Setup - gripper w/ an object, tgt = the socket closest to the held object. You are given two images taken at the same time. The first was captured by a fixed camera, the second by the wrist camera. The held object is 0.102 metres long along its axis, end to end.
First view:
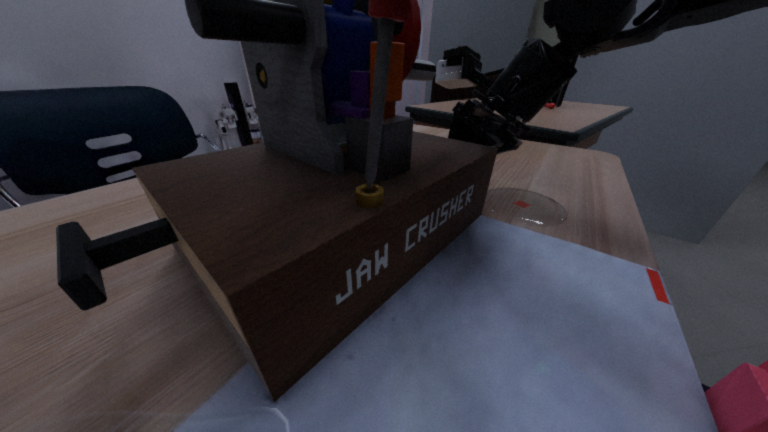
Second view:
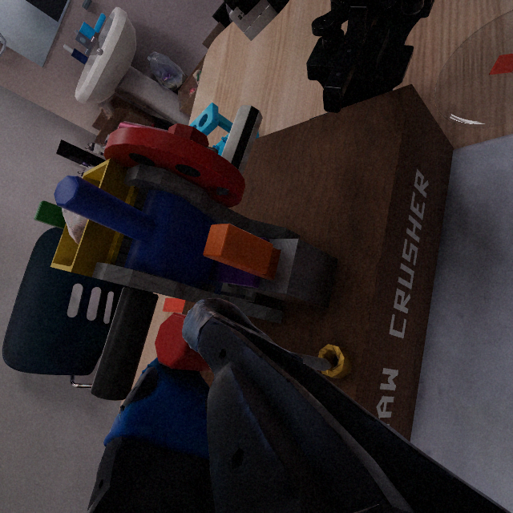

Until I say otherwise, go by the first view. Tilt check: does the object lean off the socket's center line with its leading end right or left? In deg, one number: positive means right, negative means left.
-6
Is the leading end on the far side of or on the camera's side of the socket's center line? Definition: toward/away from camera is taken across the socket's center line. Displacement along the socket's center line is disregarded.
Camera's side
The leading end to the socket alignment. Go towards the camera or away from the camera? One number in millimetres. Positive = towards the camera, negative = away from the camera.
-3.2
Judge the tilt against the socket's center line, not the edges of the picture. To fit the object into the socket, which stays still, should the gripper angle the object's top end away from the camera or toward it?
Angle the top end 4 degrees away from the camera.
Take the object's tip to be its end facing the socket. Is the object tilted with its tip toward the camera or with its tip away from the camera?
It's tilted 4° with its tip away from the camera.
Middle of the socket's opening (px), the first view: (369,189)
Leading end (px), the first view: (369,187)
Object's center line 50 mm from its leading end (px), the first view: (379,87)
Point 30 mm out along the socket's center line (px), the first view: (368,135)
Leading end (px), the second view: (329,365)
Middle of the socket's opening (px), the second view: (330,360)
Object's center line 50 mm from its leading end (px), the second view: (273,356)
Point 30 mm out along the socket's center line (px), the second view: (293,354)
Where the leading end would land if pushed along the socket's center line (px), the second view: (332,366)
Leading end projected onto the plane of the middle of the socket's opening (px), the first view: (369,191)
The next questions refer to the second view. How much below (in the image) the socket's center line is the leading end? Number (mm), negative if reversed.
2.6
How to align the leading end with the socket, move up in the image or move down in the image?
Up
